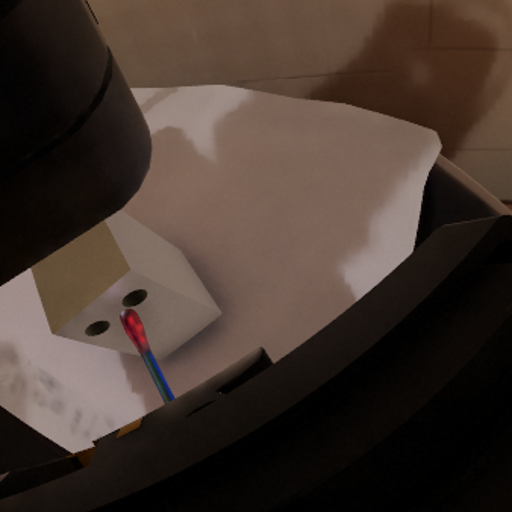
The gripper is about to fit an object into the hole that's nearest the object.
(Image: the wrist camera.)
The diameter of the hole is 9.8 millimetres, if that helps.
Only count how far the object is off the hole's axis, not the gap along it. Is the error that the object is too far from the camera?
No
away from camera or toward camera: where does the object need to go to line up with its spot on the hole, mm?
away from camera, 2.6 mm
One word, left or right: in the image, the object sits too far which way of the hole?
left
